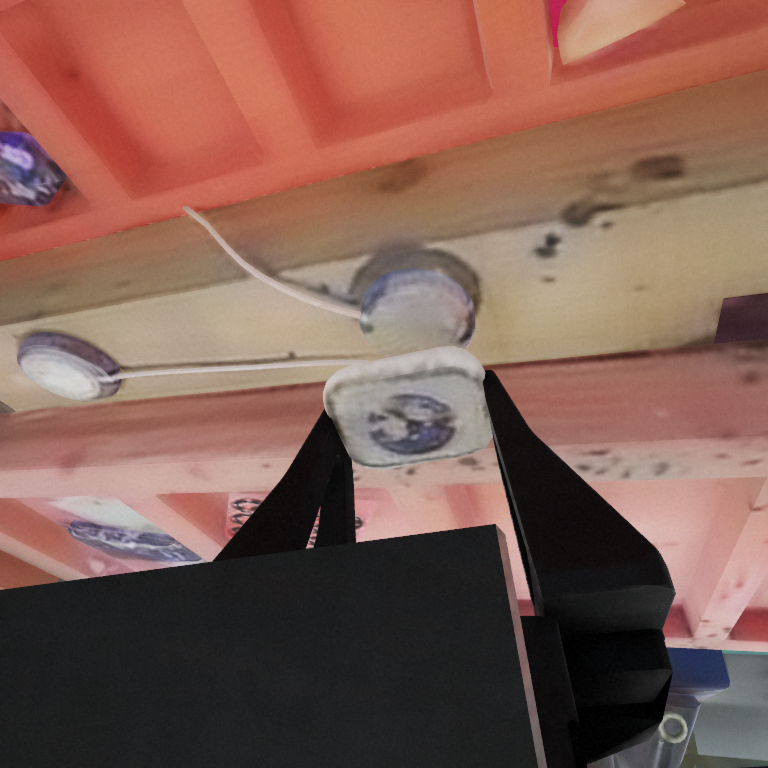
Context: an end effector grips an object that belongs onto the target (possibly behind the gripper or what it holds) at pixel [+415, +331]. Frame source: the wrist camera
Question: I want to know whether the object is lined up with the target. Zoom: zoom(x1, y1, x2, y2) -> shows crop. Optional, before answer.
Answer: zoom(260, 270, 500, 510)
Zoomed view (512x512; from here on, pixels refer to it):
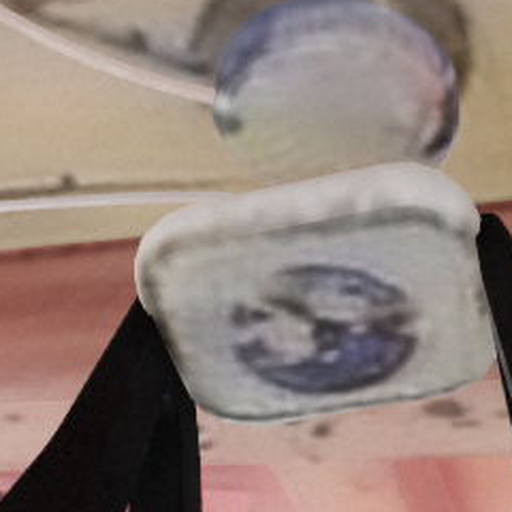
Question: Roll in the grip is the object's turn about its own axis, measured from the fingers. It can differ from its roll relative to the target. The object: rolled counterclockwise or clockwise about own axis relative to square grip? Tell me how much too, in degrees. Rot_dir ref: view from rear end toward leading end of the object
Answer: 2 deg counterclockwise
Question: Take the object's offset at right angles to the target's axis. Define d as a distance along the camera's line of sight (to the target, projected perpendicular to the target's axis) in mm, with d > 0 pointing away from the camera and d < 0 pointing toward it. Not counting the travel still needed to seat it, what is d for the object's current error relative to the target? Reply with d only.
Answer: 9.0
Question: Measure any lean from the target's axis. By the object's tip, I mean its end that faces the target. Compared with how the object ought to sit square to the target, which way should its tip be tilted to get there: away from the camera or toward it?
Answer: Toward it
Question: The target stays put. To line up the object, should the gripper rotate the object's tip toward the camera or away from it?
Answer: Rotate the tip 10° toward the camera.
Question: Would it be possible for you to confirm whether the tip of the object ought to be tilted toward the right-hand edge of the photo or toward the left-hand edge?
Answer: It ought to be tilted toward the right-hand edge.
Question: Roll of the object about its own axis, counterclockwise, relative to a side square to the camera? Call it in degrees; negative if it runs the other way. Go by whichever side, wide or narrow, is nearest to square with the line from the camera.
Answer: 13
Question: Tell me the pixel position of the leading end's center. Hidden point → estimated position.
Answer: (321, 274)
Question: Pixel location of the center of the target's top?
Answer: (331, 130)
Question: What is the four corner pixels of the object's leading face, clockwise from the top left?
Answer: (131, 210), (451, 143), (494, 333), (213, 383)
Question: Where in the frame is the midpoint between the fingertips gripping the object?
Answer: (321, 279)
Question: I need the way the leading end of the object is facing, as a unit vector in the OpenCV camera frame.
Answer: [0.02, -0.68, 0.74]
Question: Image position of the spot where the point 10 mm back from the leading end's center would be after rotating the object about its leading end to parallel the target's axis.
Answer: (314, 335)
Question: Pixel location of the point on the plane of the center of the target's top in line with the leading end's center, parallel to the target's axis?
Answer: (331, 172)
